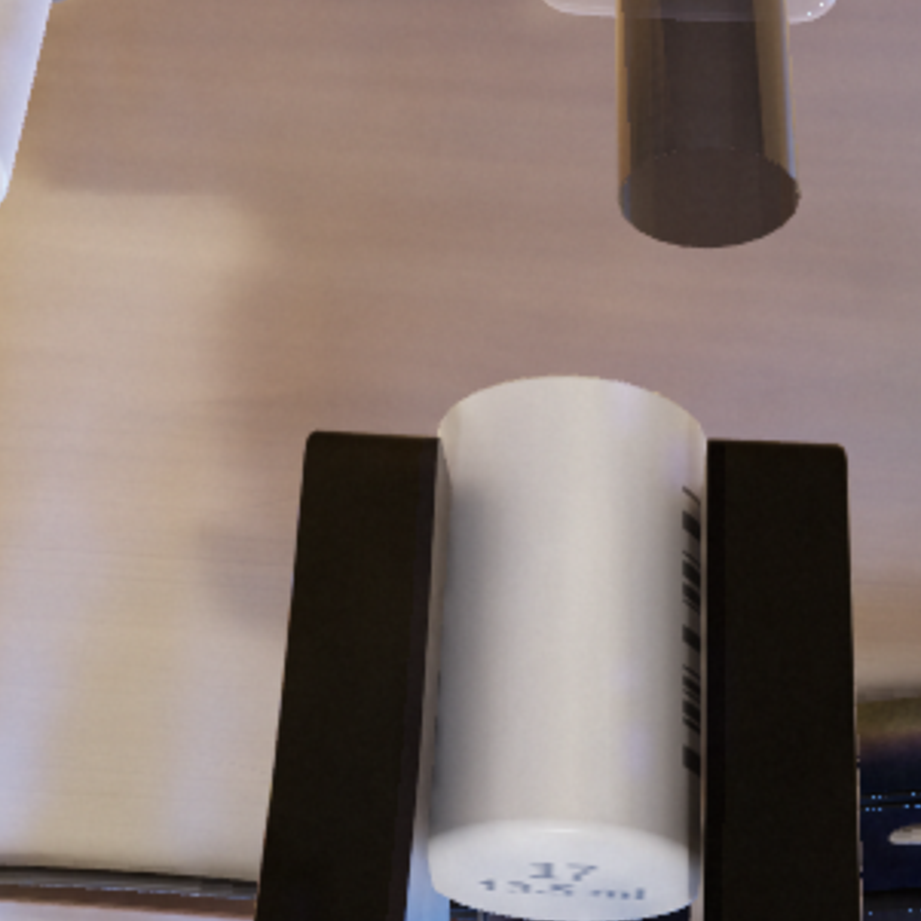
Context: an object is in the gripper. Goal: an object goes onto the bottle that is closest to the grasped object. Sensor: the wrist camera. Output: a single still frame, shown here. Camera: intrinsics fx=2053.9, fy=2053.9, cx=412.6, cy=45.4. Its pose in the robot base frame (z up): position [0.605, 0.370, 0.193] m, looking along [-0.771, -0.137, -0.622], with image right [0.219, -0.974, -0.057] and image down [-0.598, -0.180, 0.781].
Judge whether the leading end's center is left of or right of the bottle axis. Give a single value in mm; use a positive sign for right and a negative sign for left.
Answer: -9.5
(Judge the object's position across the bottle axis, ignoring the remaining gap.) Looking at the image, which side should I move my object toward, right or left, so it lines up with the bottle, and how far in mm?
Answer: Right, 9.5 mm
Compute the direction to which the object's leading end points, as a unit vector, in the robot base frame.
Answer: [0.00, -0.01, -1.00]
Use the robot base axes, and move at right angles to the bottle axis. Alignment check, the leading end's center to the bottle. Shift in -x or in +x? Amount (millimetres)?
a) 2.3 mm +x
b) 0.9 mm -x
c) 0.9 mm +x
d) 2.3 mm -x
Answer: d
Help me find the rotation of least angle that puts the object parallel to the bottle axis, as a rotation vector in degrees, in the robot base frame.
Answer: [1, 0, 0]
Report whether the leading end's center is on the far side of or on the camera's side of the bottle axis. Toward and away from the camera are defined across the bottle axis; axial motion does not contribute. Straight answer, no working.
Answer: camera's side
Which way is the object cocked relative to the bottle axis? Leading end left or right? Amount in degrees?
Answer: right, 1 degree
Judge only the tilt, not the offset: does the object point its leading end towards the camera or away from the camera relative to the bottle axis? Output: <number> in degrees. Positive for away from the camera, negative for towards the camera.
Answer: 0
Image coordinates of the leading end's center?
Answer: (571,440)
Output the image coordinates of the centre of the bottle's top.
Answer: (708,199)
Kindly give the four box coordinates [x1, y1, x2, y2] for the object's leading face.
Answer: [437, 374, 705, 501]
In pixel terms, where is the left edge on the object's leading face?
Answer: (437,438)
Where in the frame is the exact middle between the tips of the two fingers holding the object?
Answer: (578,504)
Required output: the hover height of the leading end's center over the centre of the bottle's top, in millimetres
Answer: 22.4 mm
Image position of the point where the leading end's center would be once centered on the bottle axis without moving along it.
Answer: (719,481)
